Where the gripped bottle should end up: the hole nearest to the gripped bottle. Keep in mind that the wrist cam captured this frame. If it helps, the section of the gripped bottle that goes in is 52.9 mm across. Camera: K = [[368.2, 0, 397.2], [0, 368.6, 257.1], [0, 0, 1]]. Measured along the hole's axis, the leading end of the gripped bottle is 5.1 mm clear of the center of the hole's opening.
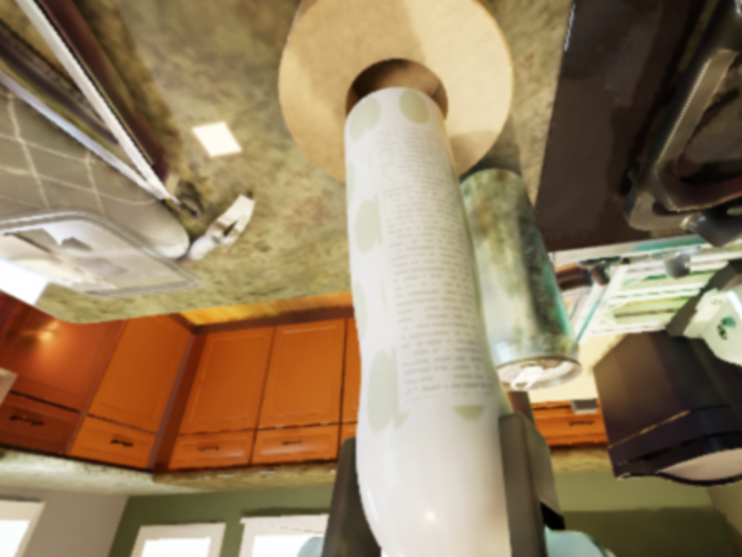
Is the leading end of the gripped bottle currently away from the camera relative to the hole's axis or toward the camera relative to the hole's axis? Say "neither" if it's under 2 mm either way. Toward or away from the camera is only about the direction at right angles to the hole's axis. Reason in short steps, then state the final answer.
Leading end at [394, 130], hole at [396, 111]
Gap along the axis ≈ 5.1 mm
Pushed straight in, it lands at [394, 124]
Its miss has a component of 13.2 px away from the camera
Scale that way ≈ 1.69 px/mm
Offset = 13.2 / 1.69 = 7.8 mm
Final answer: Away
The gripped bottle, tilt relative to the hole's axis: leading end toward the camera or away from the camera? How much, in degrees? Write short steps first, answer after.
Leading end at [394, 130]
50 mm back along its center line: [404, 202]
If it were straight, that would be at [397, 196]
The difference has a component of 7.3 px away from the camera
At about 1.58 px/mm, that's 7.3 / 1.58 = 4.6 mm
Its rear end leans asin(4.6 / 50) = 5° that way, so its leading end points toward the camera
Final answer: 5 degrees toward
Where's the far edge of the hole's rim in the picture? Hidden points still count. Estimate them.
[398, 153]
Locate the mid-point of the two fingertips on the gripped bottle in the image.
[436, 426]
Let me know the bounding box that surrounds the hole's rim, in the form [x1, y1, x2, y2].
[345, 58, 448, 153]
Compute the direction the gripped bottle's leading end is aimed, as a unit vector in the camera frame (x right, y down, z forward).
[-0.09, -0.85, 0.52]
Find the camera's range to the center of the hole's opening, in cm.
20.8 cm
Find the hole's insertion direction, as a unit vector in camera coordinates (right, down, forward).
[-0.03, -0.80, 0.59]
